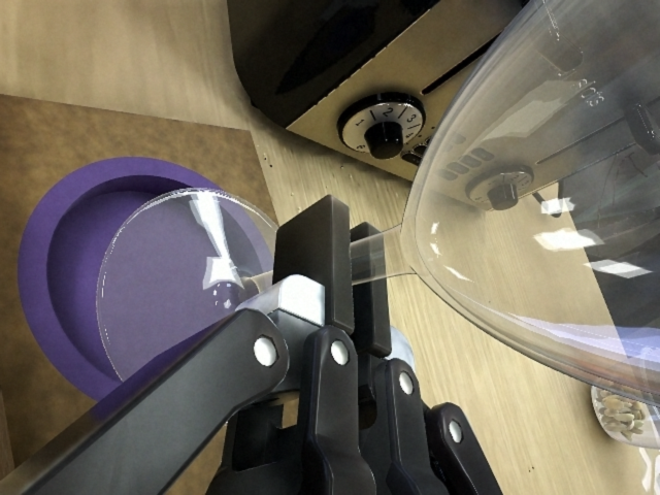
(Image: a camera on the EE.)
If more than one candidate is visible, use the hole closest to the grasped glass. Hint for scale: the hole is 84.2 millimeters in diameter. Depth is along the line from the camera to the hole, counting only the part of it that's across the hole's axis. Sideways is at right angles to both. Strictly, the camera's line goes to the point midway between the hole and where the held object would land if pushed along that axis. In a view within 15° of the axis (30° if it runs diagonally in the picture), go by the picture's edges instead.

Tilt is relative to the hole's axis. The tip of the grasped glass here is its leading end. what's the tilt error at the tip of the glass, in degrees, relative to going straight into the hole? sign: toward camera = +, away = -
-5°
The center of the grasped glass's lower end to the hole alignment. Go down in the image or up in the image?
up
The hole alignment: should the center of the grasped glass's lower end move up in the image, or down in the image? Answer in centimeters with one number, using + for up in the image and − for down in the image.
1.5
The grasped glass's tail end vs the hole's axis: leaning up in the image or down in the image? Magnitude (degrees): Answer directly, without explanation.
7 deg down
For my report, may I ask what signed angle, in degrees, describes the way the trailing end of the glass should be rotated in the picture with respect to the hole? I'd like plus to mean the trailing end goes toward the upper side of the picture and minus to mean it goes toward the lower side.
+7°
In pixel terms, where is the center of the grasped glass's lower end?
x=218, y=302
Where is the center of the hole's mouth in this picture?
x=173, y=278
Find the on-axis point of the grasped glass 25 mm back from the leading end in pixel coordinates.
x=262, y=290
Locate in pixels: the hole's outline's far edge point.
x=247, y=236
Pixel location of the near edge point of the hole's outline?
x=68, y=337
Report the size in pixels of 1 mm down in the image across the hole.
2.7
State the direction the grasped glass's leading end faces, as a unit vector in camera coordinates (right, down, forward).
[-0.69, 0.22, 0.69]
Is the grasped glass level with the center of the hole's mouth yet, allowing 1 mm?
no
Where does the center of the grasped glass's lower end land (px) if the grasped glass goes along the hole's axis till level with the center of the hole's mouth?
x=189, y=317
